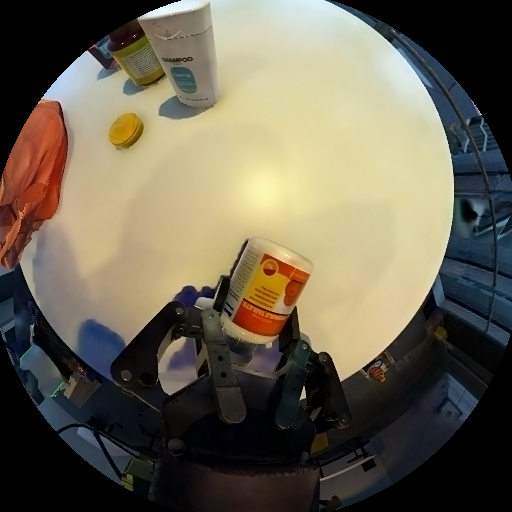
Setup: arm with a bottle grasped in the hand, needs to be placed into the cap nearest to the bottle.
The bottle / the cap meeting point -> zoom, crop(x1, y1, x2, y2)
crop(150, 170, 400, 420)
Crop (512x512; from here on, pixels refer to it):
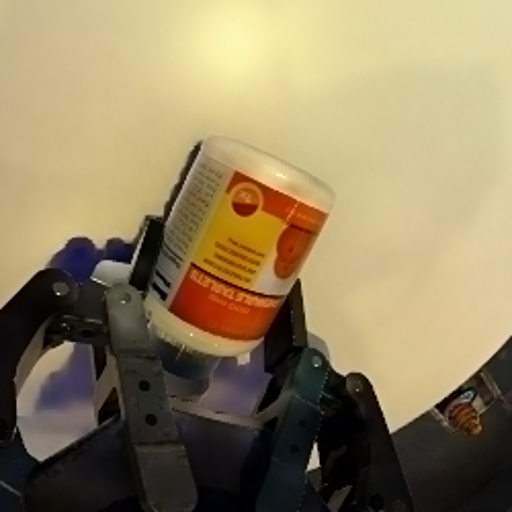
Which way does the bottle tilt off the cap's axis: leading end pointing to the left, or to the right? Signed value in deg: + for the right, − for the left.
-5
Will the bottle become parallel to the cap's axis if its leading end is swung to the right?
Yes
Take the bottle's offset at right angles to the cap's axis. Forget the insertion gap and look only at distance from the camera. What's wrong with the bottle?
Too close to the camera.
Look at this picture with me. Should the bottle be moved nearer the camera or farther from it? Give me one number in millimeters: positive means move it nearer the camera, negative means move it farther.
-10 mm
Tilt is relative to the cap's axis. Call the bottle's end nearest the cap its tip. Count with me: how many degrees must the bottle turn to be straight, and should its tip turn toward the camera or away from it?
6 degrees, away from the camera.
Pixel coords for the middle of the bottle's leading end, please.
[178, 353]
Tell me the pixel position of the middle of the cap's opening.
[171, 369]
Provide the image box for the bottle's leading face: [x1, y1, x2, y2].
[140, 330, 214, 379]
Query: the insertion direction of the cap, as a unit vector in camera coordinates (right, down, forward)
[-0.34, 0.93, 0.15]
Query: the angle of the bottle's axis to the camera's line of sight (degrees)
60 deg
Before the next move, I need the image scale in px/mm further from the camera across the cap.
1.2
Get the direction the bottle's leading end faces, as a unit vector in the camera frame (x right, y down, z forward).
[-0.43, 0.90, 0.06]
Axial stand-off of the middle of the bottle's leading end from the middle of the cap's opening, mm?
18 mm
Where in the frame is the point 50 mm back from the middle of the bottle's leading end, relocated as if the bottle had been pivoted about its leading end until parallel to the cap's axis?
[216, 255]
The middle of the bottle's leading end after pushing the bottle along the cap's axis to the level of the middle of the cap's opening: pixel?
[166, 381]
